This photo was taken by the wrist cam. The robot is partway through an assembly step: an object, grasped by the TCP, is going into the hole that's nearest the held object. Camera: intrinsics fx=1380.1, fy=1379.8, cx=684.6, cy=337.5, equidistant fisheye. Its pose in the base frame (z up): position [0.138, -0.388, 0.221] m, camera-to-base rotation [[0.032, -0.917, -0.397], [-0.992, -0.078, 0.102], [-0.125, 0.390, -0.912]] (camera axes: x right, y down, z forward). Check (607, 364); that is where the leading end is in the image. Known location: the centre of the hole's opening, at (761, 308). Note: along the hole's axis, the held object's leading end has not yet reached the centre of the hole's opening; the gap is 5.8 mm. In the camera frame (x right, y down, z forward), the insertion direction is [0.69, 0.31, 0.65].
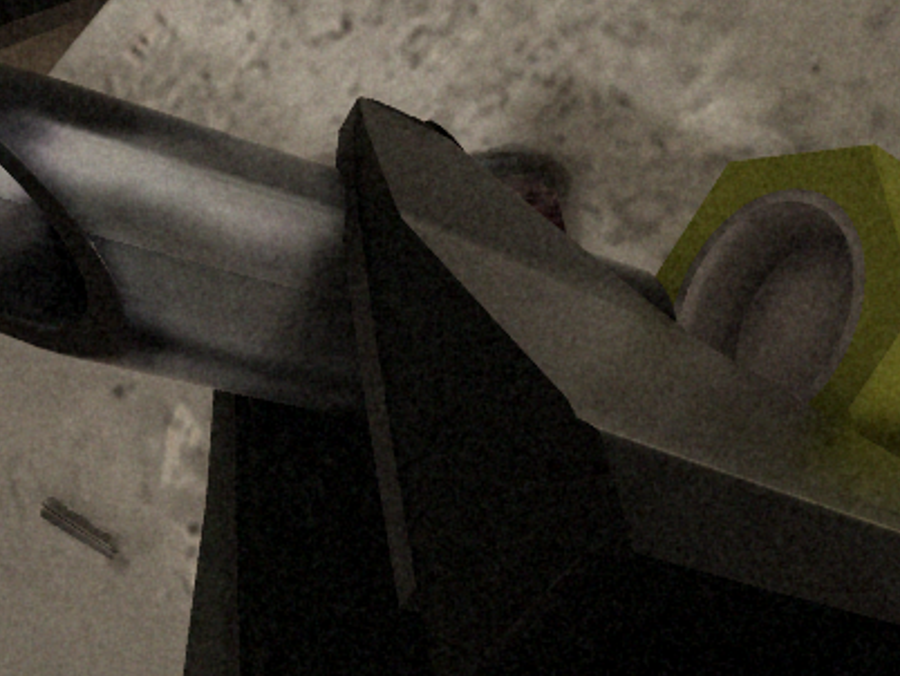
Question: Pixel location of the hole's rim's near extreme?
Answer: (840, 340)

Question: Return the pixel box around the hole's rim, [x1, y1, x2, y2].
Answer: [677, 201, 853, 420]

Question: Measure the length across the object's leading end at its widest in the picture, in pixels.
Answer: 205 px

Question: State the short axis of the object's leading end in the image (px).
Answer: 131 px

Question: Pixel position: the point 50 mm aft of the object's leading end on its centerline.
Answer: (256, 271)

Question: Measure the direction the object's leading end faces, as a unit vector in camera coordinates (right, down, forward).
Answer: [0.71, 0.21, 0.68]

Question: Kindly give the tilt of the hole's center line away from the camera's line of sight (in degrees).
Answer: 47 degrees

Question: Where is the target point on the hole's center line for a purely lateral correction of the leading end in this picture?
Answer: (729, 292)

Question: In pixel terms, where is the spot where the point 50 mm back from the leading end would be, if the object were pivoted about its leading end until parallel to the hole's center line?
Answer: (267, 222)

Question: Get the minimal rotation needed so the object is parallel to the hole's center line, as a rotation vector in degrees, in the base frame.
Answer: [-2, 5, -3]

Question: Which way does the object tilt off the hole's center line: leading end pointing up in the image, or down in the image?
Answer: Up

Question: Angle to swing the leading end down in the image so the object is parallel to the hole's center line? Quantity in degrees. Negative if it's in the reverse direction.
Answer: 6

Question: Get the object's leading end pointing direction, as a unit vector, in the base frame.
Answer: [-0.44, -0.65, -0.62]

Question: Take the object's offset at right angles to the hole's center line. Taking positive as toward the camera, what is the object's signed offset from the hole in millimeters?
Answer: -15.4 mm

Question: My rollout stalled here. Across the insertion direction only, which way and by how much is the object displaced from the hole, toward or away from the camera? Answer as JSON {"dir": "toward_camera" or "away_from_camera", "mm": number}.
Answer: {"dir": "away_from_camera", "mm": 15.4}

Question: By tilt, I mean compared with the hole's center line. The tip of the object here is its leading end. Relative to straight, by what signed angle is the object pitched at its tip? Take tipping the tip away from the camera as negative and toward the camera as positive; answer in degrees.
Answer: -2°

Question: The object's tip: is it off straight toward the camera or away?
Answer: Away, by 2°.
